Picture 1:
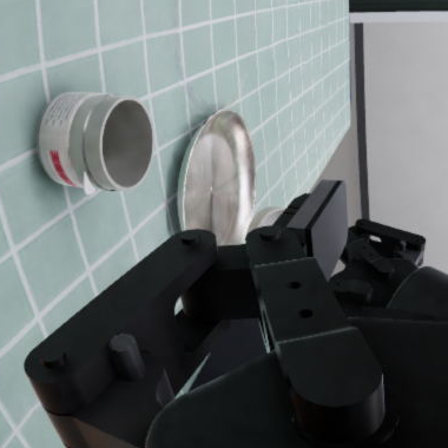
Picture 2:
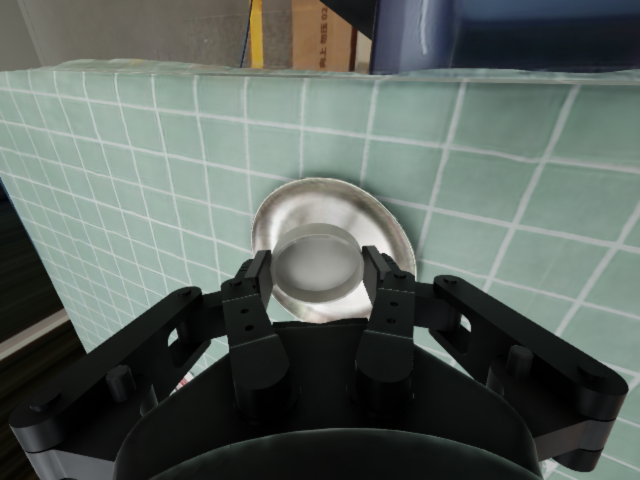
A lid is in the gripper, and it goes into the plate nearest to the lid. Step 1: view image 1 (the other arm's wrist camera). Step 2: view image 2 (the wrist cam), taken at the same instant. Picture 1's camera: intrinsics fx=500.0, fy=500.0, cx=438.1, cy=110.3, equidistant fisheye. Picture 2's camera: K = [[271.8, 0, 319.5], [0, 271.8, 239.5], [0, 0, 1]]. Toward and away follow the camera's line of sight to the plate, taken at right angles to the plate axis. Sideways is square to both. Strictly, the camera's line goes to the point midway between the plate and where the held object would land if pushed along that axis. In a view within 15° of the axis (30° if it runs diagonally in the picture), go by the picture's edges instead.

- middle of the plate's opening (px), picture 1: x=224, y=193
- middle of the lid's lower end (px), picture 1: x=270, y=238
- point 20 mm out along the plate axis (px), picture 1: x=245, y=195
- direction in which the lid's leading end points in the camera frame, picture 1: [-0.86, -0.01, 0.51]
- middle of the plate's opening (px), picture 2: x=323, y=263
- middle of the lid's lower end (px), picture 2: x=317, y=259
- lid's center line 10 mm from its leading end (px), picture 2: x=317, y=271
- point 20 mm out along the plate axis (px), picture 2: x=312, y=276
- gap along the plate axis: 43.0 mm
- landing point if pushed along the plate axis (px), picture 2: x=341, y=232
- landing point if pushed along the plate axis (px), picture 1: x=223, y=232

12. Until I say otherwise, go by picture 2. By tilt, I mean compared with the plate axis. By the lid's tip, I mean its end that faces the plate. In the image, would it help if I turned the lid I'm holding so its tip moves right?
Yes

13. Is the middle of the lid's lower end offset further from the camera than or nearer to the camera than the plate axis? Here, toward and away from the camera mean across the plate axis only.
nearer

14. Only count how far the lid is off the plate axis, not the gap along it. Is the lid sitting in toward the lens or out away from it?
in
